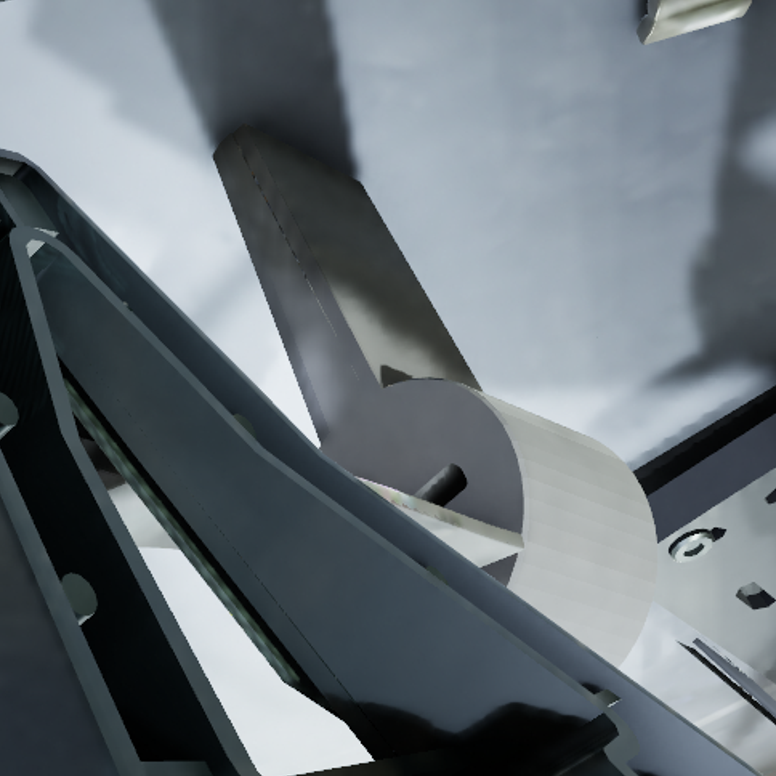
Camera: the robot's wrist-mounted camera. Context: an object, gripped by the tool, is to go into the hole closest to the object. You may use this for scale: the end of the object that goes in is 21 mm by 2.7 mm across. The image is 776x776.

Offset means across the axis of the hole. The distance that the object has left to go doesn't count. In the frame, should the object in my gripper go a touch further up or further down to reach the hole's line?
up

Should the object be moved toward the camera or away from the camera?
away from the camera

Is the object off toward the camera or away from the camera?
toward the camera

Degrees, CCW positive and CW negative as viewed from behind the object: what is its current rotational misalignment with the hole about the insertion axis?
-16°

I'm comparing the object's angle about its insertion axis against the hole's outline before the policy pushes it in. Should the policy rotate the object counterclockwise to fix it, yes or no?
Yes.
